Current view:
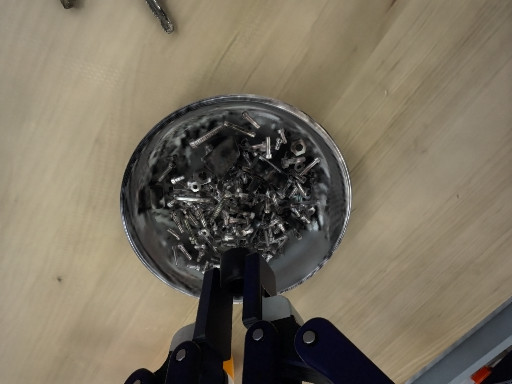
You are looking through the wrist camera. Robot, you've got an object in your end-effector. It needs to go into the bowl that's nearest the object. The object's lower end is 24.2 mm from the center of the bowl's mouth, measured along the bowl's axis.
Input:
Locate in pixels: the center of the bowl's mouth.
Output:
(239, 217)
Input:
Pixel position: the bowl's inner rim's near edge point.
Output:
(237, 99)
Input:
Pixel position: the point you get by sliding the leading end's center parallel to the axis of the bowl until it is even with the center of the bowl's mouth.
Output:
(238, 235)
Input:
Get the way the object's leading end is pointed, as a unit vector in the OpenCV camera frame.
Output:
[-0.10, -0.61, 0.79]
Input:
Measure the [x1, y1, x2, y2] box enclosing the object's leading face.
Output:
[220, 247, 256, 270]
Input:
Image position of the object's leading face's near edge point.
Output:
(238, 247)
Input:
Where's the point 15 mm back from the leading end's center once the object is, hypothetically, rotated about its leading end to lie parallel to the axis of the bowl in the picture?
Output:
(238, 277)
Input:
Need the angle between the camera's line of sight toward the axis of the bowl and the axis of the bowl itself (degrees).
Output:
28°
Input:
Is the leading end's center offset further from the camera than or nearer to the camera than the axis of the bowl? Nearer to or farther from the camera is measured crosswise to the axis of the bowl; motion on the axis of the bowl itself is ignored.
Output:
Further
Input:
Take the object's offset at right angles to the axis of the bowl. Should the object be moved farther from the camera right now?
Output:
No
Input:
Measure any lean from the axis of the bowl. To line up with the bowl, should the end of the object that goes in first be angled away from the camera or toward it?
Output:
away
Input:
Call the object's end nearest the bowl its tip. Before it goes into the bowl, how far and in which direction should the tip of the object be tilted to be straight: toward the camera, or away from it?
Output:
15° away from the camera
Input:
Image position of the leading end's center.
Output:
(238, 259)
